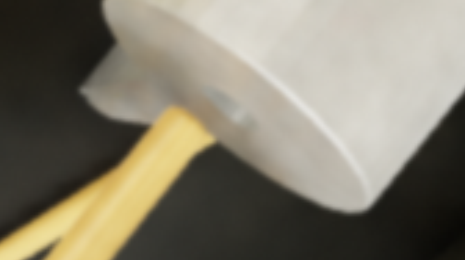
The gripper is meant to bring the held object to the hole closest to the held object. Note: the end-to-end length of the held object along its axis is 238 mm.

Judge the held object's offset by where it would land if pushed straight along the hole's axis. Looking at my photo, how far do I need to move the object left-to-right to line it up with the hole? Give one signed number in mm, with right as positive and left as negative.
+3.6 mm
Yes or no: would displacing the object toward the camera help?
No
